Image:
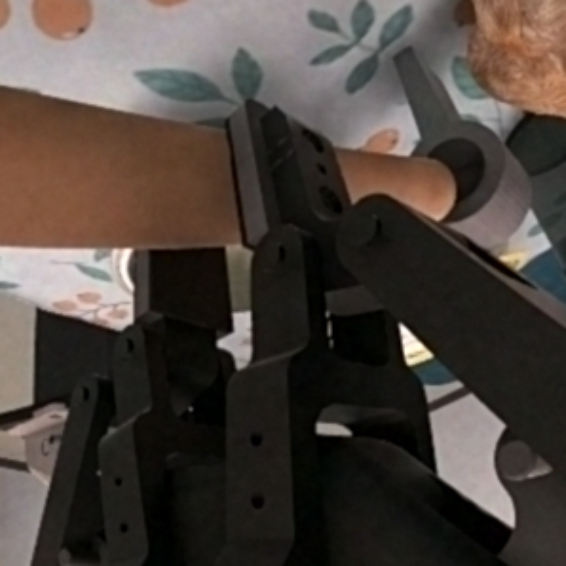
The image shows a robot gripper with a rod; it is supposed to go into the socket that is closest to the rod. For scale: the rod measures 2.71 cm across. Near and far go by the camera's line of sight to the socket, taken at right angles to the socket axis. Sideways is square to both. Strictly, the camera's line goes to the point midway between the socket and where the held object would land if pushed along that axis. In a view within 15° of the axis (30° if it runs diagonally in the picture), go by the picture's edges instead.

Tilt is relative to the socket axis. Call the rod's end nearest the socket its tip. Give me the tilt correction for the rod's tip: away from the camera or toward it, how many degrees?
Toward the camera, 17°
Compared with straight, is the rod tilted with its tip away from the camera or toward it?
It's tilted with its tip away from the camera.
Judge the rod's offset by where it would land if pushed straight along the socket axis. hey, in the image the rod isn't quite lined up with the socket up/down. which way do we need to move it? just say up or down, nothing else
up
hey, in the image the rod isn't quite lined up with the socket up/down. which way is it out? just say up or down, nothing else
down
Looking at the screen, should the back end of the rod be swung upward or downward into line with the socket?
upward
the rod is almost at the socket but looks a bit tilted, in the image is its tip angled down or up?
its tip is angled up.
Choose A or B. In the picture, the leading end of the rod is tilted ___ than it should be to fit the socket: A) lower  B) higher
B
